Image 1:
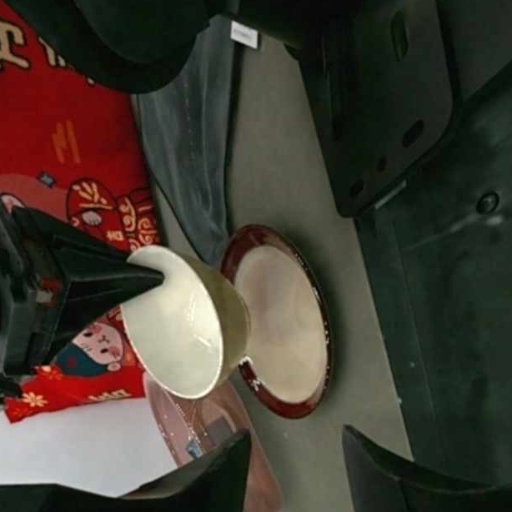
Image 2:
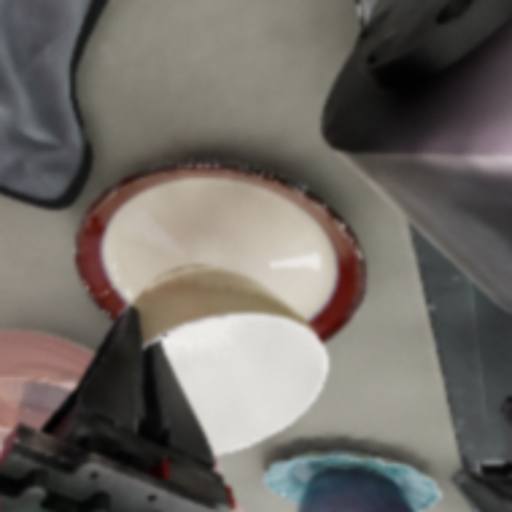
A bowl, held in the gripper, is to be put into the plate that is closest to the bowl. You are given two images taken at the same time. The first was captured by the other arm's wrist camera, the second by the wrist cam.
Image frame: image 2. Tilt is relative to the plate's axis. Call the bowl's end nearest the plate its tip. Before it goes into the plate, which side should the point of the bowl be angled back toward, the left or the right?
It should be angled back toward the right.
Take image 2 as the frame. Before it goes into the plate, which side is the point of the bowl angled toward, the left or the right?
It's angled toward the left.
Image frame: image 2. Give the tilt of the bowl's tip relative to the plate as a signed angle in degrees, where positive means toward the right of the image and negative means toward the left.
-20°
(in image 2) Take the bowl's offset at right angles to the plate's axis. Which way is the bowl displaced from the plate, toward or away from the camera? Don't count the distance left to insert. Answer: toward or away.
toward
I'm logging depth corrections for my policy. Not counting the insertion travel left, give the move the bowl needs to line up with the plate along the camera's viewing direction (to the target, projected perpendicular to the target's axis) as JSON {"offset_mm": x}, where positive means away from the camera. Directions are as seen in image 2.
{"offset_mm": 21.9}
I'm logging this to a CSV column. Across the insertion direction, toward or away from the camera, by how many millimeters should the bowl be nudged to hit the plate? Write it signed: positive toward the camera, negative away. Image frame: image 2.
-21.9
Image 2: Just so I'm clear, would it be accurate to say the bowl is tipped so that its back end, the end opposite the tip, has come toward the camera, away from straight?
Yes
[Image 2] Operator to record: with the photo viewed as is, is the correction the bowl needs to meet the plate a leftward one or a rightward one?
Rightward
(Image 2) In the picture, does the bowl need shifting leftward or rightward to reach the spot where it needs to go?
It needs shifting rightward.
